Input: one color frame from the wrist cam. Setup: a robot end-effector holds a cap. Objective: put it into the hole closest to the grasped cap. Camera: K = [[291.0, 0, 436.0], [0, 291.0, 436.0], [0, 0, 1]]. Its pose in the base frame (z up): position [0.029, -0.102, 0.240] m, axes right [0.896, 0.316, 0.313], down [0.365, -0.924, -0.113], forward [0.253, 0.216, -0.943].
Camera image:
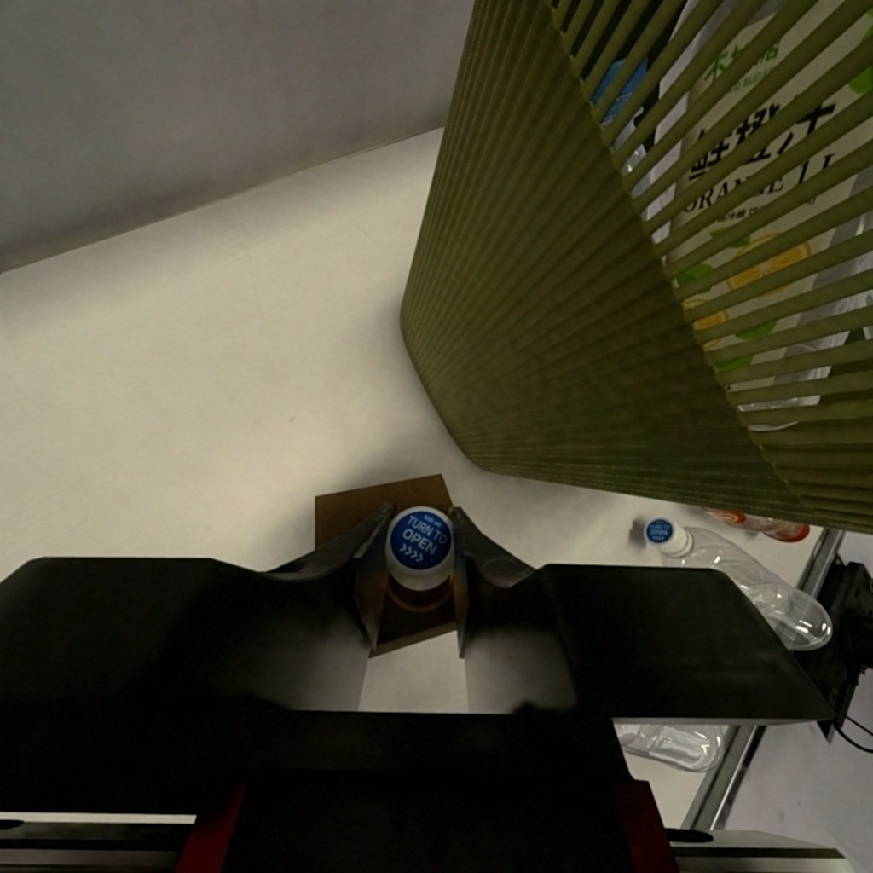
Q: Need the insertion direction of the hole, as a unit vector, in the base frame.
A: [0.35, -0.51, -0.78]
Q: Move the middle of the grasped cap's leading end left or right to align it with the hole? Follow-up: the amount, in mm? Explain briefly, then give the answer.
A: Leading end at [421, 552], hole at [420, 569]
Gap along the axis ≈ 22.2 mm
Pushed straight in, it lands at [419, 570]
Its miss has a component of 1.1 px left
Scale that way ≈ 2.0 px/mm
Offset = 1.1 / 2.0 = 0.6 mm
Final answer: right, 0.6 mm
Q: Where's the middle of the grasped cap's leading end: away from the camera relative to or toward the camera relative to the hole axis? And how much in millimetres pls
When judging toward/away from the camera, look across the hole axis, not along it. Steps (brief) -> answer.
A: Leading end at [421, 552], hole at [420, 569]
Gap along the axis ≈ 22.2 mm
Pushed straight in, it lands at [419, 570]
Its miss has a component of 1.0 px toward the camera
Scale that way ≈ 2.09 px/mm
Offset = 1.0 / 2.09 = 0.5 mm
Final answer: toward, 0.5 mm
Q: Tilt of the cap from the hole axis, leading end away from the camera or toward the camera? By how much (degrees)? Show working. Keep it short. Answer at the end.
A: If it were straight, the cap would be seen about 22° from end-on
It's seen about 22° from end-on
Its rear end leans 22 - 22 = 0°
Final answer: 0°
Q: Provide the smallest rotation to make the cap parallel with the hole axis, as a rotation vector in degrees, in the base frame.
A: [-1, 3, -2]
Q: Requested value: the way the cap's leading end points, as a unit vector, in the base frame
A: [0.41, -0.49, -0.77]
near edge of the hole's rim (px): [415, 606]
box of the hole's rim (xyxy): [387, 538, 452, 606]
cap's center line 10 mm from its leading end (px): [421, 543]
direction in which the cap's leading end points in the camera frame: [-0.03, 0.69, 0.72]
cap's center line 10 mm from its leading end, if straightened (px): [422, 543]
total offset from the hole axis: 0.8 mm
